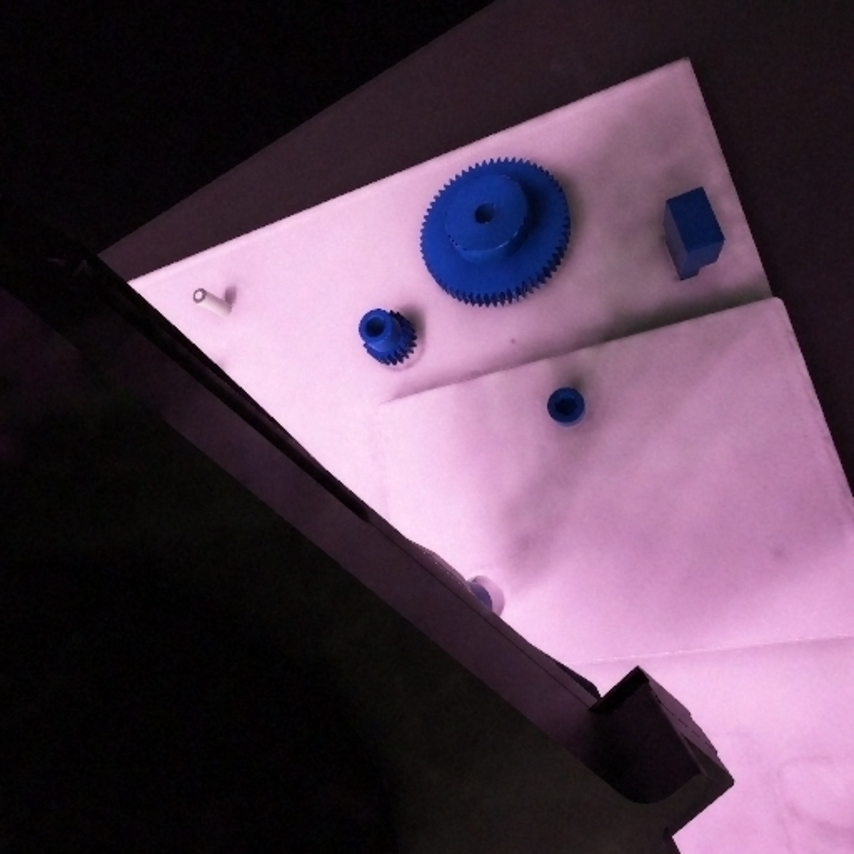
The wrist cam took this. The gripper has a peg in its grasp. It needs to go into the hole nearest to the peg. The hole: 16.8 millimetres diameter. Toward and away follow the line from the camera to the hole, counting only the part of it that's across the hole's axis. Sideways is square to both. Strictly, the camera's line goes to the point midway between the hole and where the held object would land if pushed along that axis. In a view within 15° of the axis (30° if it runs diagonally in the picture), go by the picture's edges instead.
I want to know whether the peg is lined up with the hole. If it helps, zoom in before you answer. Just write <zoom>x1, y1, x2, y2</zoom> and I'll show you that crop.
<zoom>410, 510, 580, 680</zoom>
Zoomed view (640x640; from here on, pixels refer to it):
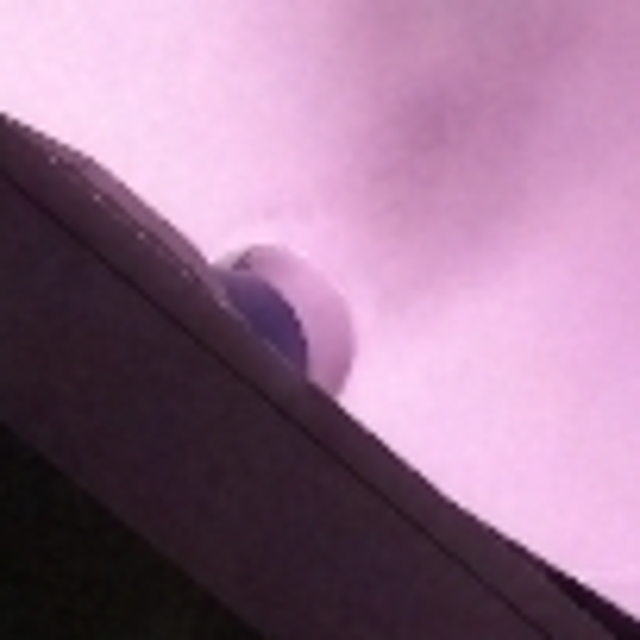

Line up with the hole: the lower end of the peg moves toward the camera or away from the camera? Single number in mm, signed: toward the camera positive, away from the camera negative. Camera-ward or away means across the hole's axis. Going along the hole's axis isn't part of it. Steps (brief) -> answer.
Leading end at [224, 365], hole at [266, 336]
Gap along the axis ≈ 27.4 mm
Pushed straight in, it lands at [297, 324]
Its miss has a component of 32.8 px toward the camera
Scale that way ≈ 10.14 px/mm
Offset = 32.8 / 10.14 = 3.2 mm
So: -3.2
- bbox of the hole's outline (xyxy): [182, 244, 353, 428]
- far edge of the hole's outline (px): [192, 377]
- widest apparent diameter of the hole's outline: 186 px
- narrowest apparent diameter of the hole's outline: 169 px
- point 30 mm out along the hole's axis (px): [180, 383]
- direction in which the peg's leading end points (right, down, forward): [0.47, 0.29, 0.83]
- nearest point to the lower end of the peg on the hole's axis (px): [188, 378]
